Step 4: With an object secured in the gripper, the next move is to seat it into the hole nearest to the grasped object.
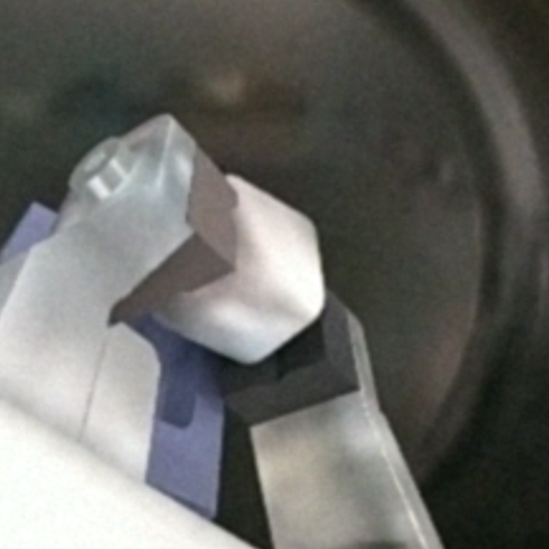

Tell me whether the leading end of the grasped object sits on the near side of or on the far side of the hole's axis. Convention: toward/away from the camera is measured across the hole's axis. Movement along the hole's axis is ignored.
far side
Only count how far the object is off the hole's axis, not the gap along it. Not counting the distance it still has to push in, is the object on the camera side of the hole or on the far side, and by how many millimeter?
On the far side, 2.2 mm.
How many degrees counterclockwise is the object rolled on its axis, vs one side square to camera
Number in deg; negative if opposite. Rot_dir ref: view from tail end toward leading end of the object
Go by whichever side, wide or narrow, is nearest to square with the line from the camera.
+33
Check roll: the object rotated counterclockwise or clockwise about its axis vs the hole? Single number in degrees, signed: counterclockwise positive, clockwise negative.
+3
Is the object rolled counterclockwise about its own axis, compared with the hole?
yes
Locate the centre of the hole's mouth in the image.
(149, 352)
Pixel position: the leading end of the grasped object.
(202, 299)
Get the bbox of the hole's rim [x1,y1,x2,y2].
[79, 281, 204, 434]
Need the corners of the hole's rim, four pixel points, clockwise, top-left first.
(113, 281), (204, 329), (191, 434), (79, 383)
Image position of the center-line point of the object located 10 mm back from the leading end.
(240, 264)
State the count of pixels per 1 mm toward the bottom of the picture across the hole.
6.4
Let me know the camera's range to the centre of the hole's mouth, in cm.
9.4 cm
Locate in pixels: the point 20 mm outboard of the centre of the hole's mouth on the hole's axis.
(222, 284)
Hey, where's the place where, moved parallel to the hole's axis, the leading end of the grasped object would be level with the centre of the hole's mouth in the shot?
(155, 343)
